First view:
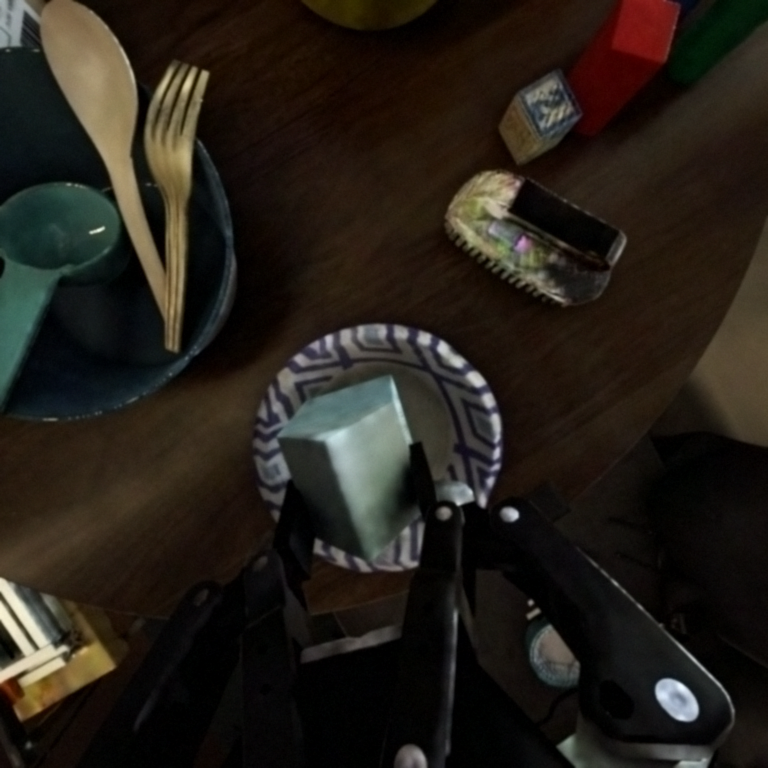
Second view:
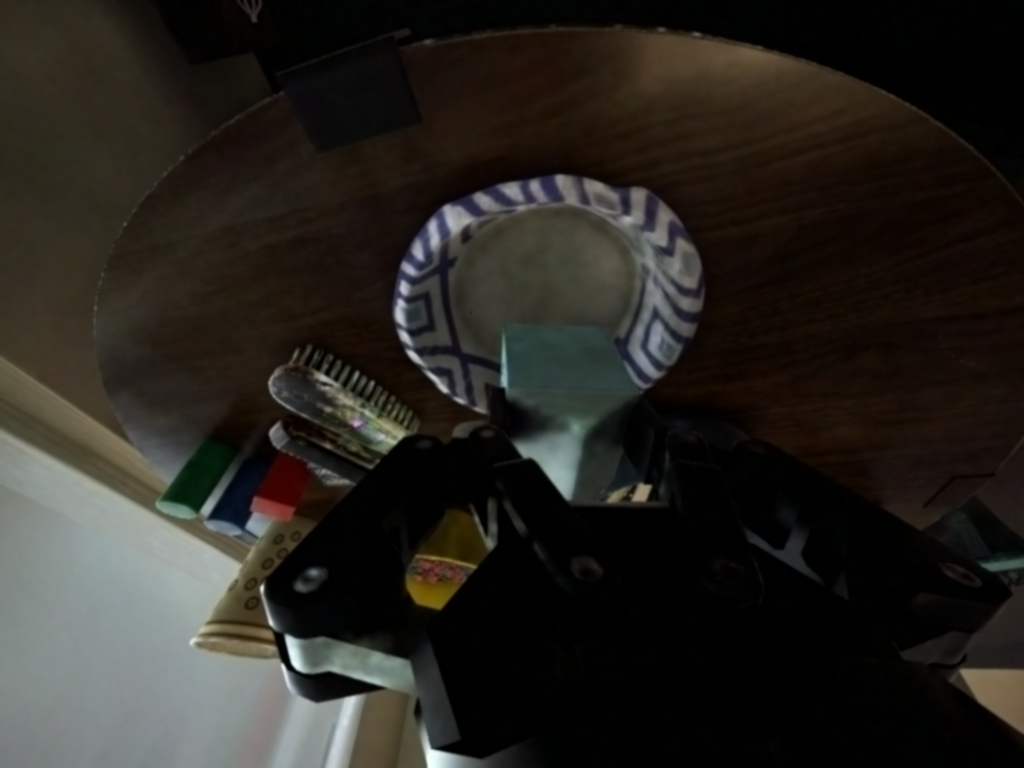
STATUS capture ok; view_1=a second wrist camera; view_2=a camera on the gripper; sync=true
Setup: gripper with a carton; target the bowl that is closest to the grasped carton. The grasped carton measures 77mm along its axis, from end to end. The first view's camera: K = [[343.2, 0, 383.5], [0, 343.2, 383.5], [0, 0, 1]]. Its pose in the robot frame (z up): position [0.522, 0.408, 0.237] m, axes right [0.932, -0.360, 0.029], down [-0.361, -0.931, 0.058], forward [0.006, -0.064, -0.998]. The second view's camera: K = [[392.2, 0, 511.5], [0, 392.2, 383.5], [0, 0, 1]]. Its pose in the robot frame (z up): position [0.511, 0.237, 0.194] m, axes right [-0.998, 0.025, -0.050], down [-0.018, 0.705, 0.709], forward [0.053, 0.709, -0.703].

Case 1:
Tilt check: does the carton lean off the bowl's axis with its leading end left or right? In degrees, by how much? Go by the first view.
Right, 2 degrees

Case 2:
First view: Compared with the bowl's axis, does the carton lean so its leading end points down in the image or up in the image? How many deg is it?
Up, 10 degrees

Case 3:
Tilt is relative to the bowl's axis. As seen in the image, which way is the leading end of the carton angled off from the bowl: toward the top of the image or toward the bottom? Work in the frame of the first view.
top

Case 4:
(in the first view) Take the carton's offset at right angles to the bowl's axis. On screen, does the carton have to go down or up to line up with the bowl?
Down

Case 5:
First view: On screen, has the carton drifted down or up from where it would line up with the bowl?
Up

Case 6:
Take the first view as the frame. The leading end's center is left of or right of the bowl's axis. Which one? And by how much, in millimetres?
Left, 9.8 mm
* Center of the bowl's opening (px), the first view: (379, 452)
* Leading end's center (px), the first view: (362, 428)
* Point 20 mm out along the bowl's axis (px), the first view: (380, 462)
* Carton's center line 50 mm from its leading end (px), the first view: (354, 469)
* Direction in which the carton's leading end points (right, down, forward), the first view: [0.00, -0.23, 0.97]
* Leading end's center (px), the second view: (549, 367)
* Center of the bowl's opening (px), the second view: (543, 332)
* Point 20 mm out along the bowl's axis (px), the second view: (544, 358)
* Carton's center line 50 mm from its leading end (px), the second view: (563, 434)
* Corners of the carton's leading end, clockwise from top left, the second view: (502, 322), (605, 324), (588, 405), (500, 405)
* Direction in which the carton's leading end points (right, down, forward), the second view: [-0.04, -0.59, 0.80]
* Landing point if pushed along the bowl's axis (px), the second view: (549, 359)
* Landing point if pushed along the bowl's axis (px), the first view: (362, 426)

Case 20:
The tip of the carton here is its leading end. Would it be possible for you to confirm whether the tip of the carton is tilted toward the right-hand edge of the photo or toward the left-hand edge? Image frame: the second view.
It is tilted toward the left-hand edge.

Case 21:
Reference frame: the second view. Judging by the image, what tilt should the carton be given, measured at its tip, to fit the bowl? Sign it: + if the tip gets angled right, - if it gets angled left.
6°
